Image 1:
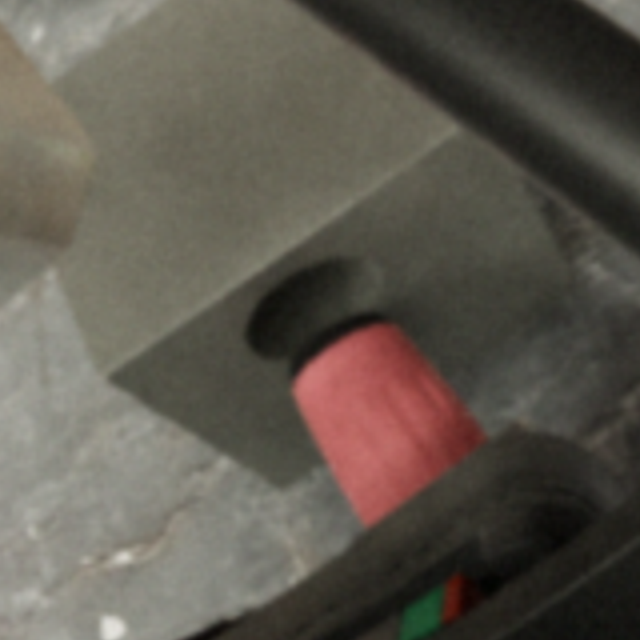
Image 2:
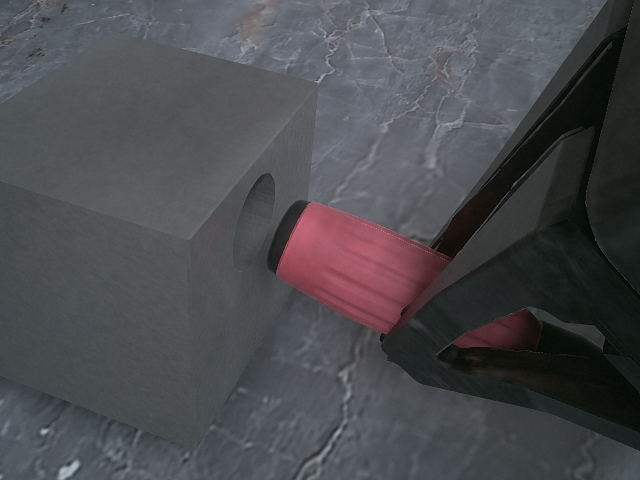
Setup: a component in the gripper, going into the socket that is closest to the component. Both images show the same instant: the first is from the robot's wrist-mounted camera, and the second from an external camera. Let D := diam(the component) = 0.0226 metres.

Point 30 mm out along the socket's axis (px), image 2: [376, 259]
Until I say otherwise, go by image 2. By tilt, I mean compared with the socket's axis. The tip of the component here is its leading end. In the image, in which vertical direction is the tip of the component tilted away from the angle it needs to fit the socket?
Up
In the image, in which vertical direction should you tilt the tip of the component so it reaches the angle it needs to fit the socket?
Down
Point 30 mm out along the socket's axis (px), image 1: [402, 457]
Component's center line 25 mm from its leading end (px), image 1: [417, 467]
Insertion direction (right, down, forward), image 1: [-0.43, -0.60, 0.68]
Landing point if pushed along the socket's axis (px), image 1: [315, 311]
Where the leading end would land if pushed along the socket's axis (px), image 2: [254, 224]
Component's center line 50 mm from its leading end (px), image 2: [474, 323]
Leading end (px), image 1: [331, 338]
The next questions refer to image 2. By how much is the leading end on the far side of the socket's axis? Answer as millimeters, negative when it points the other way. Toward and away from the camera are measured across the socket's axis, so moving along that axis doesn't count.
0
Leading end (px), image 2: [277, 231]
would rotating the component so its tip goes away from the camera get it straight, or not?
yes
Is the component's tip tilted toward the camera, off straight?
Yes.
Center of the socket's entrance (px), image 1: [315, 310]
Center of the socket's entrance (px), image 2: [255, 222]
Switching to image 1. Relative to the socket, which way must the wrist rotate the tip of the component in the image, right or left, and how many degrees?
Right, 2 degrees
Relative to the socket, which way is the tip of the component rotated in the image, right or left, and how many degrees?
Left, 2 degrees
